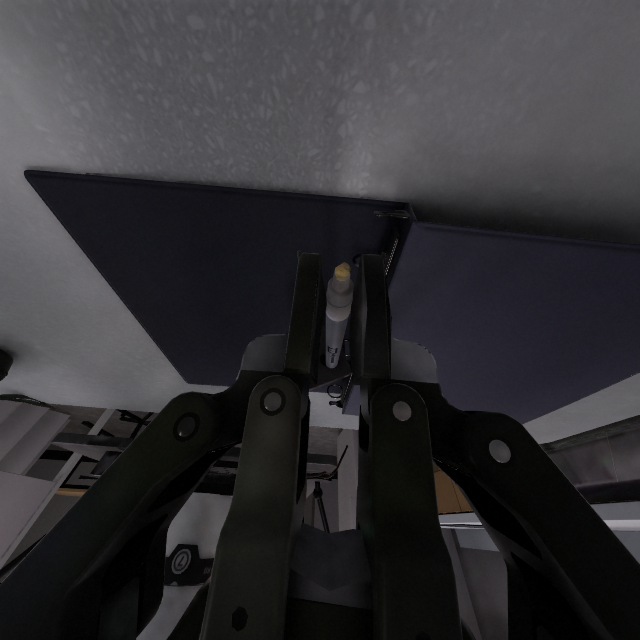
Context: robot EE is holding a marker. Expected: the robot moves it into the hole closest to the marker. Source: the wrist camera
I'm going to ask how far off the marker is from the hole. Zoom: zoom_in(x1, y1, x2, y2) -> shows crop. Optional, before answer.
zoom_in(280, 320, 380, 420)
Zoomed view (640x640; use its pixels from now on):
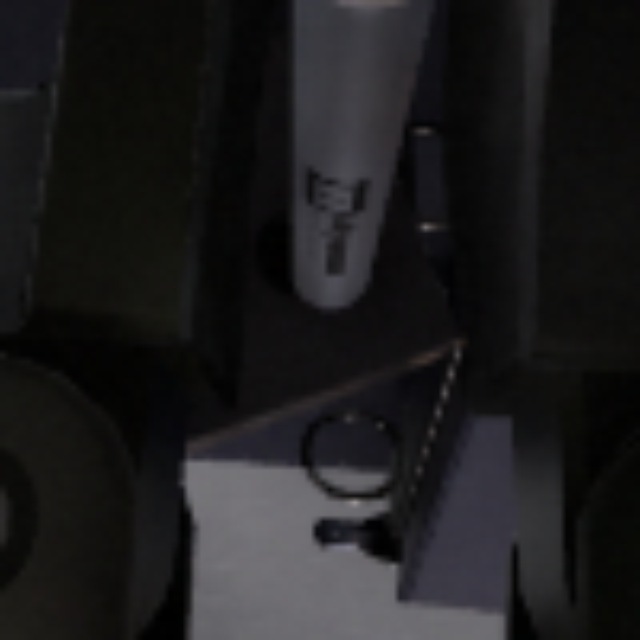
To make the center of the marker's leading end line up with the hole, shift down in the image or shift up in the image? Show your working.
Leading end at (330, 272), hole at (300, 251)
Gap along the axis ≈ 1.4 mm
Pushed straight in, it lands at (329, 273)
Its miss has a component of 22.3 px down in the image
Scale that way ≈ 7.37 px/mm
Offset = 22.3 / 7.37 = 3.0 mm
=> Up
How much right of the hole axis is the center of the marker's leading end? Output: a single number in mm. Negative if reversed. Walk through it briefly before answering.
Leading end at (330, 272), hole at (300, 251)
Gap along the axis ≈ 1.4 mm
Pushed straight in, it lands at (329, 273)
Its miss has a component of 28.5 px right
Scale that way ≈ 7.33 px/mm
Offset = 28.5 / 7.33 = 3.9 mm
=> 3.9
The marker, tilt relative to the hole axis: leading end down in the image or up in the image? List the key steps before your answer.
Leading end at (330, 272)
50 mm back along its center line: (343, 160)
If it were straight, that would be at (387, 179)
The difference has a component of 18.9 px up in the image
At about 9.74 px/mm, that's 18.9 / 9.74 = 1.9 mm
Its tail end leans asin(1.9 / 50) = 2° that way, so its leading end points down in the image
=> Down
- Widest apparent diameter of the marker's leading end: 77 px
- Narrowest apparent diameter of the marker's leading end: 75 px
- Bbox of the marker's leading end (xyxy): [292, 234, 368, 310]
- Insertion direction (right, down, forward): [-0.06, 0.37, 0.93]
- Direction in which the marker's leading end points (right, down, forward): [0.02, 0.41, 0.91]
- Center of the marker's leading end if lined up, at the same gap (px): (301, 249)
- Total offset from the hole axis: 4.9 mm
